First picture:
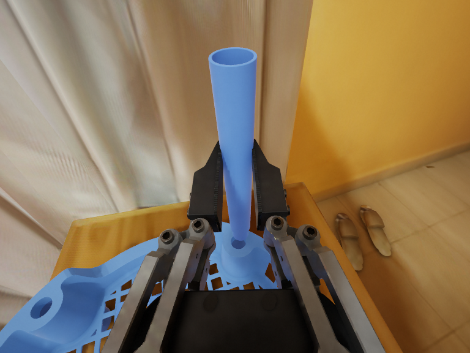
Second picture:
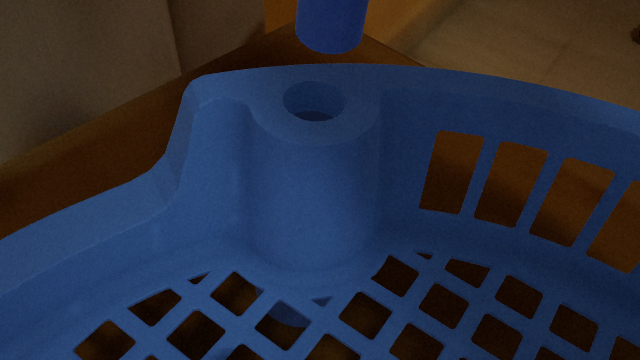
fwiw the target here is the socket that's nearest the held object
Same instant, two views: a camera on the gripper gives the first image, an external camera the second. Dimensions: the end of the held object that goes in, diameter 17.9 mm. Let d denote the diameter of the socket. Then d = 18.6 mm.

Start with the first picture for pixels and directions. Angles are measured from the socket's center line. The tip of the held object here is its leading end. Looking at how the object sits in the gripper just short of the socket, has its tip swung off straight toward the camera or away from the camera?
Its tip has swung 4.0° away from the camera.
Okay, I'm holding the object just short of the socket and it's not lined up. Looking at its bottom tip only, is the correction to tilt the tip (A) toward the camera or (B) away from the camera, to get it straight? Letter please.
A
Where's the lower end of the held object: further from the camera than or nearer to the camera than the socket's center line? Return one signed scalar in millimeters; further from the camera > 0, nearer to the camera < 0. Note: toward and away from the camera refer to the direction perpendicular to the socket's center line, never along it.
-1
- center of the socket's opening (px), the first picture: [238, 241]
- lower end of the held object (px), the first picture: [240, 233]
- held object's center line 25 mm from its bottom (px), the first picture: [240, 223]
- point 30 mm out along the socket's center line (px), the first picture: [237, 229]
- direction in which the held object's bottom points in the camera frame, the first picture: [0.04, 0.64, 0.77]
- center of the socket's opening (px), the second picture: [314, 100]
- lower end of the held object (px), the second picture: [328, 35]
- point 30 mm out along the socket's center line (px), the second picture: [320, 7]
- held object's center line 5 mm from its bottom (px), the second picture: [330, 19]
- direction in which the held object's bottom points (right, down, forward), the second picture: [-0.10, 0.63, 0.77]
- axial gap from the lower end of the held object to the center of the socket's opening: 21 mm
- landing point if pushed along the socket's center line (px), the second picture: [323, 98]
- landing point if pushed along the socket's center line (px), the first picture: [240, 241]
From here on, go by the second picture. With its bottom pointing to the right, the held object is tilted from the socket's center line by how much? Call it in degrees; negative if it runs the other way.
-2.3
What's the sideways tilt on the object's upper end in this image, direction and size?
Right, 2.3°
